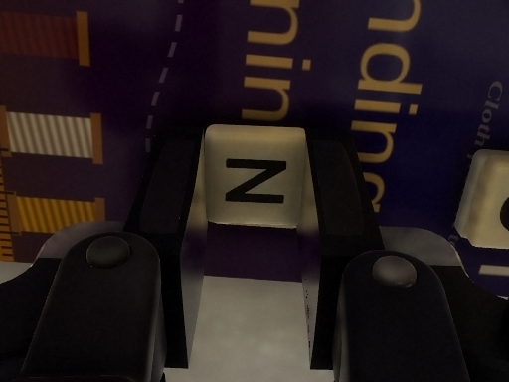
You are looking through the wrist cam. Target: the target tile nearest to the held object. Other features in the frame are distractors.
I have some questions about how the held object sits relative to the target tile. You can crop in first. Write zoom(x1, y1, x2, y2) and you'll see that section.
zoom(170, 60, 410, 300)
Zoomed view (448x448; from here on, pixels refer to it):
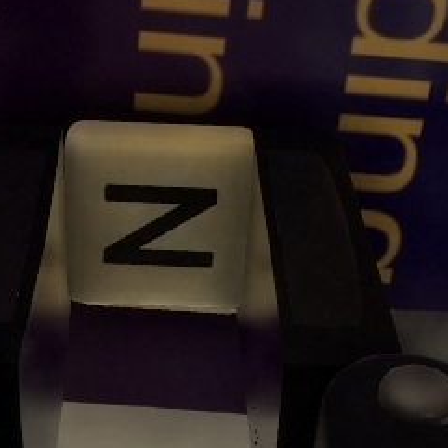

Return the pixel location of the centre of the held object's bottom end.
(159, 208)

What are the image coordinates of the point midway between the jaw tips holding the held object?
(158, 219)

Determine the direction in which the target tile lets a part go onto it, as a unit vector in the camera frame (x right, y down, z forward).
[0.00, -0.46, 0.89]

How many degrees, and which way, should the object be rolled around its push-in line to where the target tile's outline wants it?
1.9° clockwise.

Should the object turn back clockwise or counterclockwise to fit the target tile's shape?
clockwise

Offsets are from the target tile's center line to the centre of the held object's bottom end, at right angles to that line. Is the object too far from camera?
No

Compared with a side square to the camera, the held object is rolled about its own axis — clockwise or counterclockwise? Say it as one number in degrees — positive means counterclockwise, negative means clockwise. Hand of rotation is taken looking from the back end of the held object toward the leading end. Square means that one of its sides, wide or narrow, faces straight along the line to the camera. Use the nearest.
-1.9

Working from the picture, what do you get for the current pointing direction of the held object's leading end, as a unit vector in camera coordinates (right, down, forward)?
[0.01, -0.47, 0.88]

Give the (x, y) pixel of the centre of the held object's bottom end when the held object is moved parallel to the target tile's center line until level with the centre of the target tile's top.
(159, 197)

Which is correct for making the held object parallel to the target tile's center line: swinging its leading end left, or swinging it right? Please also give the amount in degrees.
left, 0.1°

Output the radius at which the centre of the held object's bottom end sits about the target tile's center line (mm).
5 mm
